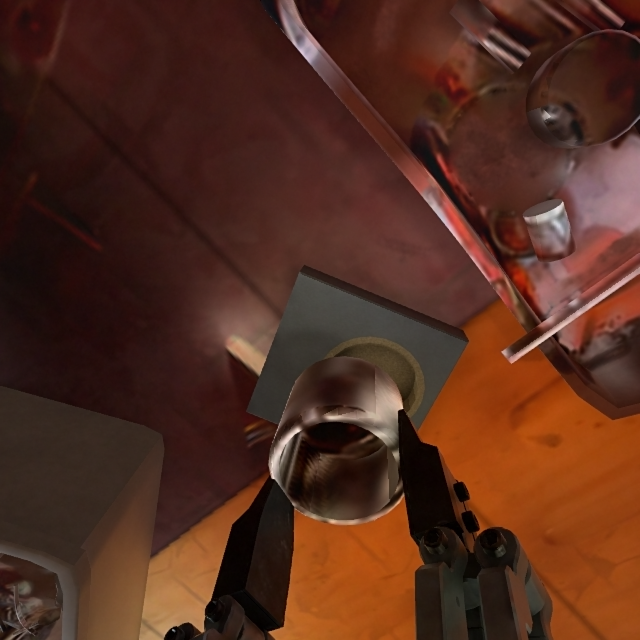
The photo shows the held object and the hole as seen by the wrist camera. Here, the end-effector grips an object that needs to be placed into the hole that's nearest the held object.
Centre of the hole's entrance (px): (369, 386)
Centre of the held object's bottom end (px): (345, 407)
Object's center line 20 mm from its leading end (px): (342, 432)
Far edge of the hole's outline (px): (366, 427)
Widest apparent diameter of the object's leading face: 114 px
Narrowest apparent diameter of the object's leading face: 98 px
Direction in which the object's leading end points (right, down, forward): [0.12, -0.33, 0.93]
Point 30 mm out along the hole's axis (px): (369, 415)
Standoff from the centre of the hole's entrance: 44.4 mm
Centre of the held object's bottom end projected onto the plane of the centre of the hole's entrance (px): (349, 366)
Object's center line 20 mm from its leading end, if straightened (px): (342, 432)
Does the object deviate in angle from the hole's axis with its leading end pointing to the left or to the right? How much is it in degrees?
Right, 1°
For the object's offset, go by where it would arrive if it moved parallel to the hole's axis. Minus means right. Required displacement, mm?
-11.6 mm
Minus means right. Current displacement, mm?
11.6 mm
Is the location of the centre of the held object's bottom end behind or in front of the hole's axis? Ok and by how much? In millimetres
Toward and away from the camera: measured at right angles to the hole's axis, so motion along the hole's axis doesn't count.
In front, 11.9 mm
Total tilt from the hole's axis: 1°
